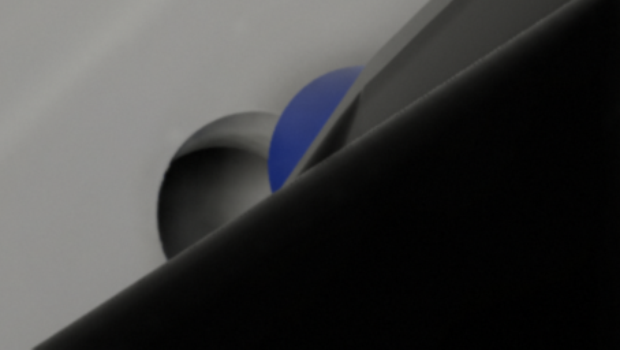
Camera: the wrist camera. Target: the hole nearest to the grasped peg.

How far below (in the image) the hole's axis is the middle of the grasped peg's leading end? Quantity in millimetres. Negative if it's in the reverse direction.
-3.7

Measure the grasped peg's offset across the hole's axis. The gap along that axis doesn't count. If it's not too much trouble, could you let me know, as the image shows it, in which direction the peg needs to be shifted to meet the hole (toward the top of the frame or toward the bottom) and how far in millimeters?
Toward the bottom of the frame, 3.7 mm

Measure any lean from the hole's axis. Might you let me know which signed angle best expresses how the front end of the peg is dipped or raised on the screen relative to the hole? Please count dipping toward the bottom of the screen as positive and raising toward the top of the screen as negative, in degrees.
-14°

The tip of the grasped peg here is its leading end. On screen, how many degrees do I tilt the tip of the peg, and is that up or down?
14°, down

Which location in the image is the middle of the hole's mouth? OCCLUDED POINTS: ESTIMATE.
[262, 213]

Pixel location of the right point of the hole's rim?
[361, 219]

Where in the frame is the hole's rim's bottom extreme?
[259, 321]

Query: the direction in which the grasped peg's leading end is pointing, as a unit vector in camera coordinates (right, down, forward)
[-0.29, 0.10, 0.95]

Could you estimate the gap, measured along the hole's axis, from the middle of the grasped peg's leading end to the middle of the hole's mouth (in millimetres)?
4.8

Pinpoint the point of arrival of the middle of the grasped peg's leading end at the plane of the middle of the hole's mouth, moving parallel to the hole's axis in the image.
[343, 174]
